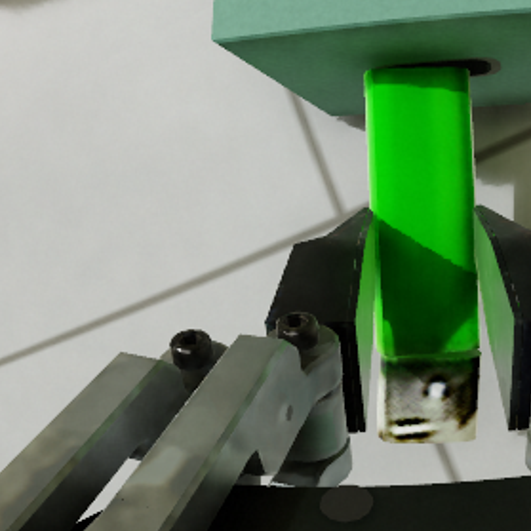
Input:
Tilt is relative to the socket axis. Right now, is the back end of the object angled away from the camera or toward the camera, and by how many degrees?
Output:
Away from the camera, 6 degrees

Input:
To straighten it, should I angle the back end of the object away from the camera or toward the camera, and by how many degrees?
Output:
Toward the camera, 6 degrees

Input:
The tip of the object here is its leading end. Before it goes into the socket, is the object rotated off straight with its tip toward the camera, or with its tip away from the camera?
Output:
It's rotated with its tip toward the camera.

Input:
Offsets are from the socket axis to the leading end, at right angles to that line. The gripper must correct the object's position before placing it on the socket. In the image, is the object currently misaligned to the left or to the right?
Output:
To the left

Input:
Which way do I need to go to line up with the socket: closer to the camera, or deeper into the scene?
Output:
Deeper into the scene.
